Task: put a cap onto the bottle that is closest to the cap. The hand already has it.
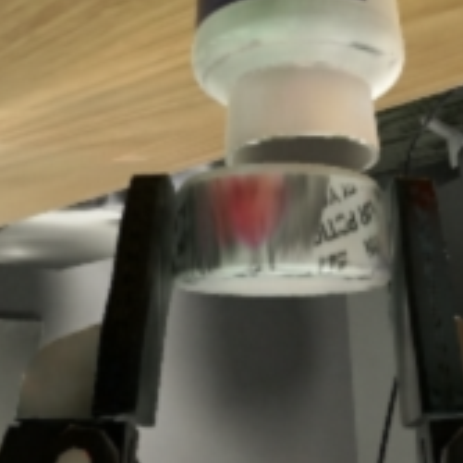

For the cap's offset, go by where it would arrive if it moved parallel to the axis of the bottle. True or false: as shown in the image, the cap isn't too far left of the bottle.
False

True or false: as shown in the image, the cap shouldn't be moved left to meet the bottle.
True

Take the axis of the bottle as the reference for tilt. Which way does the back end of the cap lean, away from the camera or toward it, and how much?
Away from the camera, 4 degrees.

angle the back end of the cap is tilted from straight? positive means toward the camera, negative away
-4°

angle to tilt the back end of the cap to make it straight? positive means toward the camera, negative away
+4°
